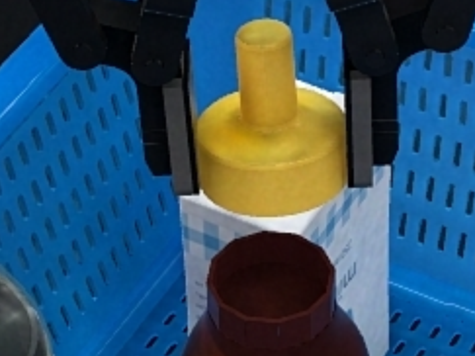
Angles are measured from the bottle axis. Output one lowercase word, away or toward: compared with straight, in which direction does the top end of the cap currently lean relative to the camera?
away
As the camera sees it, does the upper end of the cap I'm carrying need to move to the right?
Yes
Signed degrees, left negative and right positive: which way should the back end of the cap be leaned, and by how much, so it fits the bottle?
+2°
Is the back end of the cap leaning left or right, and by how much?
Left, 2°
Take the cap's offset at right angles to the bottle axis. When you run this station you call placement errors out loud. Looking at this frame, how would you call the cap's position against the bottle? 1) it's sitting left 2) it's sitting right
2
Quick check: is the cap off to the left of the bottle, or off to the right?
It's off to the right.
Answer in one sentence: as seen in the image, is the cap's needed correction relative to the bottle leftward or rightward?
Its needed correction is leftward.
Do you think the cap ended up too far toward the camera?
No
